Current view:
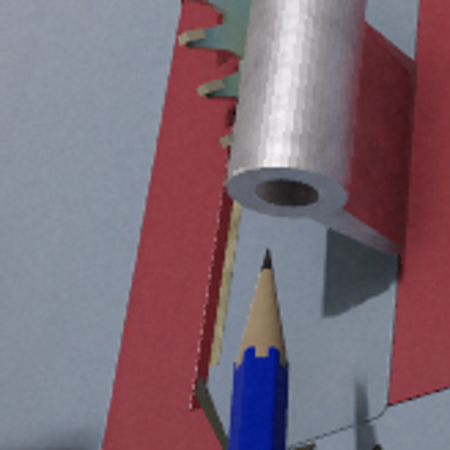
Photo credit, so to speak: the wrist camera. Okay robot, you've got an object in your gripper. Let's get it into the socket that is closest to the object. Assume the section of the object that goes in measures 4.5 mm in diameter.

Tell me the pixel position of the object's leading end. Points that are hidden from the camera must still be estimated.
(268, 249)
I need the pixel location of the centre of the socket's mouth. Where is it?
(287, 193)
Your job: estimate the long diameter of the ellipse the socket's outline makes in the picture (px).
65
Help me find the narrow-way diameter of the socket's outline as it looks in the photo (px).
27
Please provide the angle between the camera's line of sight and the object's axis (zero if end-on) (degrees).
43
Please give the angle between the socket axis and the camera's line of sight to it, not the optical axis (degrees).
66
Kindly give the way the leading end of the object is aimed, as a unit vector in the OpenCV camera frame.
[-0.06, -0.51, 0.86]
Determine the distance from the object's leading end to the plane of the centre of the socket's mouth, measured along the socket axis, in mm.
10
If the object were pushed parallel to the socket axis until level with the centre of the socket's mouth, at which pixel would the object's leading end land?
(276, 179)
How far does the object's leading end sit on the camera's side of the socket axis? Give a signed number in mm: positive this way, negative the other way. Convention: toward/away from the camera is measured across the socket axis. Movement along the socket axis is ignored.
4
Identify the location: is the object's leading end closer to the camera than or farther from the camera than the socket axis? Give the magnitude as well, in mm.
4 mm closer
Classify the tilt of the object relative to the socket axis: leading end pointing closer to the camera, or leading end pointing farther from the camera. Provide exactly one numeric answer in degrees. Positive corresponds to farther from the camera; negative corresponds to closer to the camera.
25
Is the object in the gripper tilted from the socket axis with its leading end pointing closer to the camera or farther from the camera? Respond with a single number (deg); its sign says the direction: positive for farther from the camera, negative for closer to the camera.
25
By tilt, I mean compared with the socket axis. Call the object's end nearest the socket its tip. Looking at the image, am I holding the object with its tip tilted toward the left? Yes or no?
Yes
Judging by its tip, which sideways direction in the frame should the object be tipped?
Right
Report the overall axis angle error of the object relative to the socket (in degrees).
25
